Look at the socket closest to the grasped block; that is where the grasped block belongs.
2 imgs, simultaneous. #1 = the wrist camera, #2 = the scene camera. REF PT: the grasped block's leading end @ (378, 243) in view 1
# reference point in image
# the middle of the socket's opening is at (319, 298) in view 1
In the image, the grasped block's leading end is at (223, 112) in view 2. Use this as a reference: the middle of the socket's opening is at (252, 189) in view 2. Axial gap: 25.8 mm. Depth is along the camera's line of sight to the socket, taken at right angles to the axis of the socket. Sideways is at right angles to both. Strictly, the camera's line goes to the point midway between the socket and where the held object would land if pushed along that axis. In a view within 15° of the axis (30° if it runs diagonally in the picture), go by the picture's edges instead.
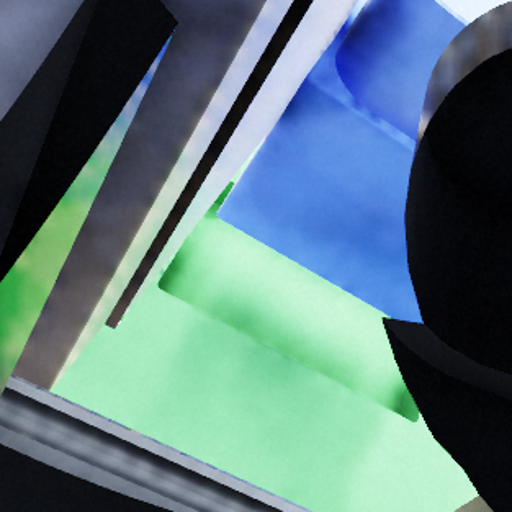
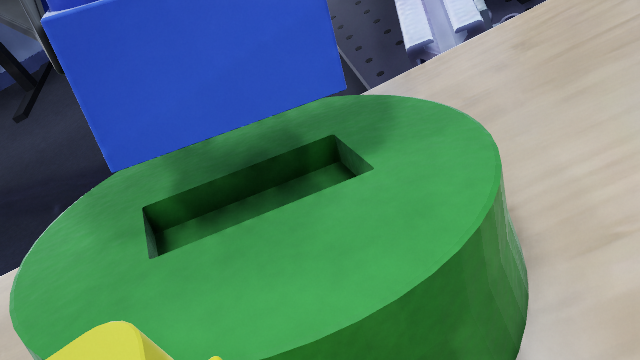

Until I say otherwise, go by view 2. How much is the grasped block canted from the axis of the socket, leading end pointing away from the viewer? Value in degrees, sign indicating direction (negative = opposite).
1
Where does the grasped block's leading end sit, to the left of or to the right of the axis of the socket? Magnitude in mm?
0.6 mm left
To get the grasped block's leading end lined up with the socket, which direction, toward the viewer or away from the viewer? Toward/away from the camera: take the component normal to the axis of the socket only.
Away
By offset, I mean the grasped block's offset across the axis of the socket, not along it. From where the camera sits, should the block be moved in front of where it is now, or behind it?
behind
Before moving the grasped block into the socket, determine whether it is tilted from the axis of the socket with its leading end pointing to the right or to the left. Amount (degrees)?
1 deg left
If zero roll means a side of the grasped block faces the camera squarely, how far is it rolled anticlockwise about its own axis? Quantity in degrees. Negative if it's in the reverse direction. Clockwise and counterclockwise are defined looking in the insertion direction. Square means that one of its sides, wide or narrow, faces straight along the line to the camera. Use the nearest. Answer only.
5
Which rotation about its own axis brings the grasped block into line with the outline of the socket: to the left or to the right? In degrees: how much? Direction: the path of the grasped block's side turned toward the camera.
0 deg
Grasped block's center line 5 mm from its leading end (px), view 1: (391, 231)
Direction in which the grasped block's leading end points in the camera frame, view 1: [-0.55, 0.53, 0.65]
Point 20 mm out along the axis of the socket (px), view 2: (231, 129)
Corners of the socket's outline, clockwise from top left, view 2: (141, 207), (333, 133), (375, 168), (148, 260)
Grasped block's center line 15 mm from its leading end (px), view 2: (205, 61)
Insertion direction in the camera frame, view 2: [0.25, 0.86, 0.45]
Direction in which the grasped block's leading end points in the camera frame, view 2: [0.24, 0.85, 0.46]
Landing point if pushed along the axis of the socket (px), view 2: (251, 192)
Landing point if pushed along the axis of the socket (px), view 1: (323, 294)
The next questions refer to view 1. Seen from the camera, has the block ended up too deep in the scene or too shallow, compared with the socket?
Too deep
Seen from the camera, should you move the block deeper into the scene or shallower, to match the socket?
Shallower
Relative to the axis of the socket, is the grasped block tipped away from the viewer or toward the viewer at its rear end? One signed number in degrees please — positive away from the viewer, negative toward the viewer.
1
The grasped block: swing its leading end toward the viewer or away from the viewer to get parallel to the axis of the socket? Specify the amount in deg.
1 deg away
